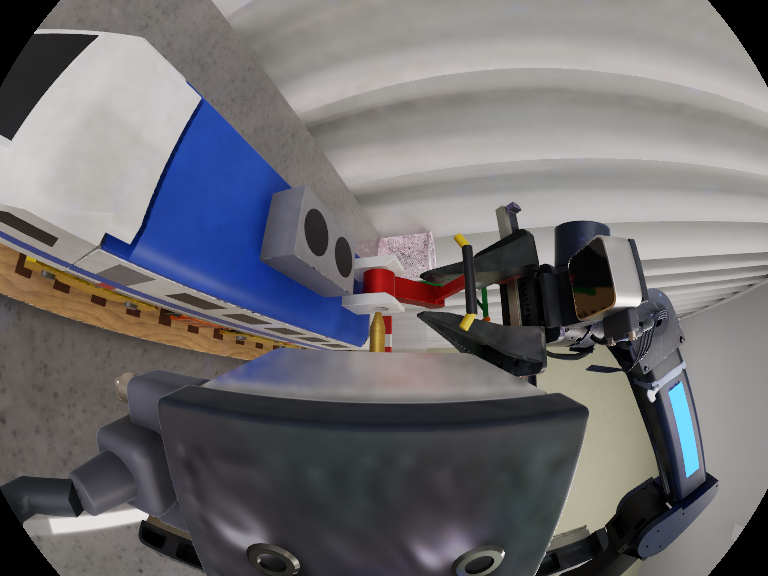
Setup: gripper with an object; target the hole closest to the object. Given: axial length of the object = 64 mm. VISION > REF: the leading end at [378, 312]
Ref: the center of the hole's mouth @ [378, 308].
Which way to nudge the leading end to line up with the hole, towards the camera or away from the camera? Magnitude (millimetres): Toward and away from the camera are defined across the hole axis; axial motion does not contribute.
Hard to tell from this view: probably between 2.0 mm towards and 9.0 mm away. A closer look or another angle would help.

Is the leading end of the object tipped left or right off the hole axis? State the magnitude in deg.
left, 1°

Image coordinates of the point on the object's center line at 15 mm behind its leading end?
[377, 340]

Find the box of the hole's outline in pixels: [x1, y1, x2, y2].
[369, 306, 387, 310]

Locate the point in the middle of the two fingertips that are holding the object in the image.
[374, 410]

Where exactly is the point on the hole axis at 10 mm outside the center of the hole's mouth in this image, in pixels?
[377, 326]

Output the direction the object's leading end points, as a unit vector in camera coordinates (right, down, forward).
[0.03, -0.96, 0.27]

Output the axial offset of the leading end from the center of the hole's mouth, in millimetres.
3.0 mm

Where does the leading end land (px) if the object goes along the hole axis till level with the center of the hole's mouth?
[378, 307]

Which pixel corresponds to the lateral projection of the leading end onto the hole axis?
[378, 314]
